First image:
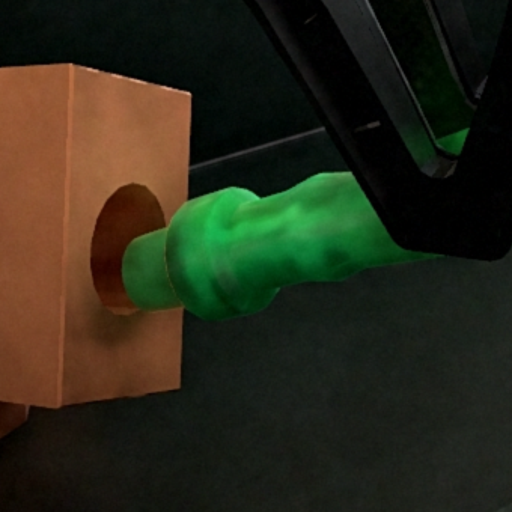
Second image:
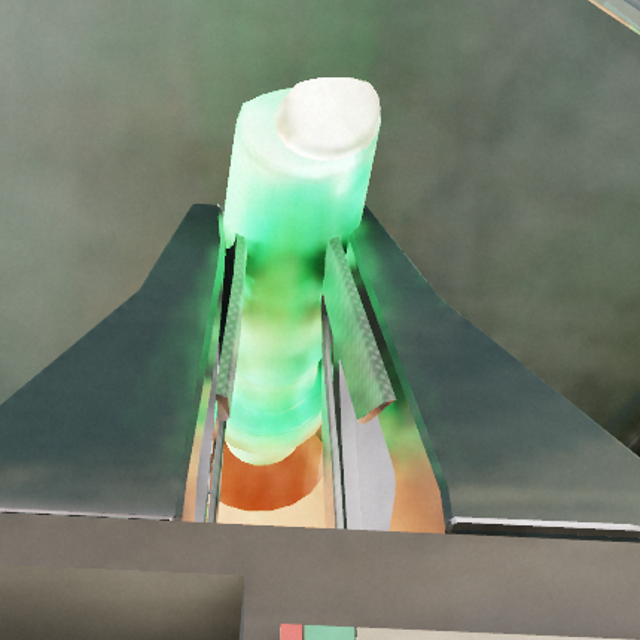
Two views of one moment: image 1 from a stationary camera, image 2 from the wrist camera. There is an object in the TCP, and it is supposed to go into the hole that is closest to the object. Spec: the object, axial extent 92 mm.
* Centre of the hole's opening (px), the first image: [130, 249]

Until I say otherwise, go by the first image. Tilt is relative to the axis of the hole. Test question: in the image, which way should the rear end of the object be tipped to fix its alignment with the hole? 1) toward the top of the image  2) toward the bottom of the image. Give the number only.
2

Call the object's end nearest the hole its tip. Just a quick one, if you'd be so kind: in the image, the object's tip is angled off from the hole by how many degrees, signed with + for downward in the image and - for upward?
+14°
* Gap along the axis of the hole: 1.5 mm
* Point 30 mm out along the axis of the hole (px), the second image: [274, 333]
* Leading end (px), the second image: [263, 432]
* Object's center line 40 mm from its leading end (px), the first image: [358, 216]
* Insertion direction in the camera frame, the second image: [-0.07, 0.71, 0.70]
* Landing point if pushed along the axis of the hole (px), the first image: [137, 274]
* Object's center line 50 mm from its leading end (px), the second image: [284, 288]

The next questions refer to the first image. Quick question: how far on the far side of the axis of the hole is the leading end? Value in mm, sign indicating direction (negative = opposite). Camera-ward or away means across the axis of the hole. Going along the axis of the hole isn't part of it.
2.2

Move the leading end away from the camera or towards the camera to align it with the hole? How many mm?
Towards, 2.2 mm
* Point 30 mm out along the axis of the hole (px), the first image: [303, 256]
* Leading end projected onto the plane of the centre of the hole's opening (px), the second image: [262, 438]
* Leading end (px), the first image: [145, 274]
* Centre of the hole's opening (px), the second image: [260, 460]

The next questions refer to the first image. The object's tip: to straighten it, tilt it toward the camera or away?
Toward, by 9°.

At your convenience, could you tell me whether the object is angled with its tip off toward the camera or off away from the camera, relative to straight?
Away
